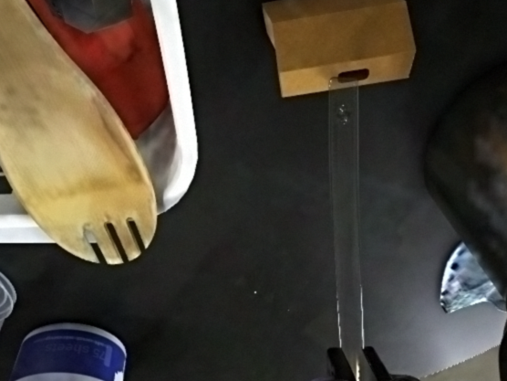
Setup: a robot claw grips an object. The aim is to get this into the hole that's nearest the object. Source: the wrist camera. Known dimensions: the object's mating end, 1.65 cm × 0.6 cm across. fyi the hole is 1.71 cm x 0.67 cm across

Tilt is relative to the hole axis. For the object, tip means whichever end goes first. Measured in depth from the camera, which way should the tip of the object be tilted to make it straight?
Away from the camera
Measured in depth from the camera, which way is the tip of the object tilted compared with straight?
Toward the camera
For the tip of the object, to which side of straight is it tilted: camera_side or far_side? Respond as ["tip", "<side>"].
["tip", "camera_side"]
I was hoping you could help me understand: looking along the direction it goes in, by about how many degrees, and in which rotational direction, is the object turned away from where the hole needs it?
7° clockwise
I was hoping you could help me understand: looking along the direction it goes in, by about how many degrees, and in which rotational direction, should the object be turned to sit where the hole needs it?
7° counterclockwise
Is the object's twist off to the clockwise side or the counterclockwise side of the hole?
clockwise
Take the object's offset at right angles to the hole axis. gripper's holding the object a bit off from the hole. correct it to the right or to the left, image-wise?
to the right
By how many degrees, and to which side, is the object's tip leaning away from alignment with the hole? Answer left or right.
7 degrees, right
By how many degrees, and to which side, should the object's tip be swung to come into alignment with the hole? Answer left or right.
7 degrees, left
